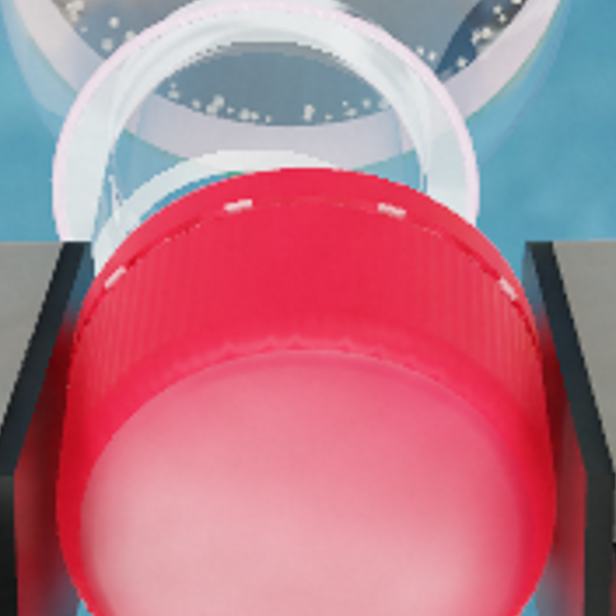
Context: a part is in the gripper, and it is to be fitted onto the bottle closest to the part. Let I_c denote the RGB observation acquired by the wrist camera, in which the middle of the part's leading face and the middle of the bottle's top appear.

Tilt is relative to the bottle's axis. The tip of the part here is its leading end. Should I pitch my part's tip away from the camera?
Yes.

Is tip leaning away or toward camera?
toward

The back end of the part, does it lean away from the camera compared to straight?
Yes

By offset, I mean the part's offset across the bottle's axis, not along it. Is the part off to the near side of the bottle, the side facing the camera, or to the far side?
near

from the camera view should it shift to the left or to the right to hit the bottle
to the left

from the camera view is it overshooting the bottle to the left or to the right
to the right
